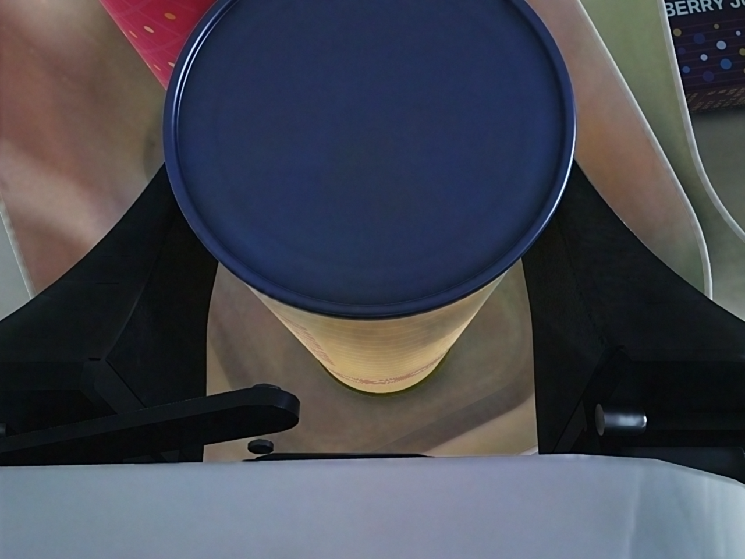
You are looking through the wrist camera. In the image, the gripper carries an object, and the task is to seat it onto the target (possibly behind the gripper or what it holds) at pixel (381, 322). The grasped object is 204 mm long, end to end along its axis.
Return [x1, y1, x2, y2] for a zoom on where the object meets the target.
[180, 90, 610, 520]
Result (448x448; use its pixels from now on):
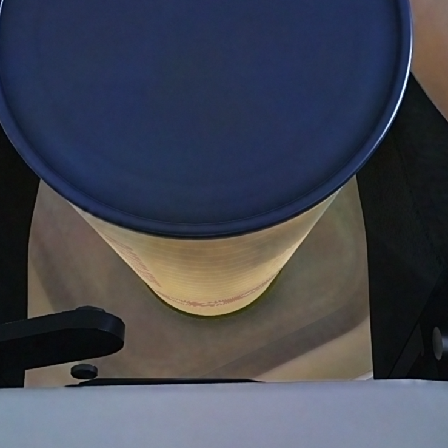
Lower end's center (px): (208, 240)
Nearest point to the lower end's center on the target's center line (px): (209, 240)
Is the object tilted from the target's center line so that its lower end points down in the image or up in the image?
Down
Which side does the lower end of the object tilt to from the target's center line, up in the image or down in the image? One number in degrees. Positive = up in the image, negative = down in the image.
-3
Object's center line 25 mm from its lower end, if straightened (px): (207, 233)
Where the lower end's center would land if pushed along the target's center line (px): (209, 242)
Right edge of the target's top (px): (287, 242)
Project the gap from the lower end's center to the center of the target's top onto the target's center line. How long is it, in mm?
Can't tell exactly when looking along the axis: probably 0 to 25 mm. A look from the side would settle it.
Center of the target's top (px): (210, 242)
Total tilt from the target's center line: 3 deg
